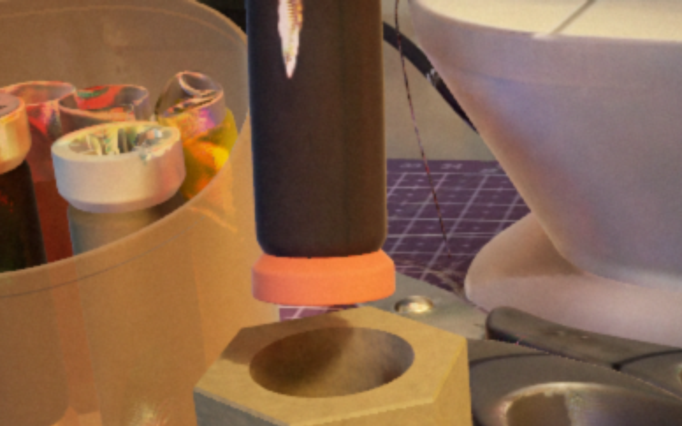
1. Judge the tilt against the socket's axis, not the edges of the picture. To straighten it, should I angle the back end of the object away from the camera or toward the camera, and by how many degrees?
Toward the camera, 13 degrees

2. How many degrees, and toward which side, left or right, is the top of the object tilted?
4 degrees, right

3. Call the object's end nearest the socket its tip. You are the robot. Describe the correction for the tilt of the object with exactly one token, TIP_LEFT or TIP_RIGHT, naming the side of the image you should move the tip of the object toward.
TIP_RIGHT

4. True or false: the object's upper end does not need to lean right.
true
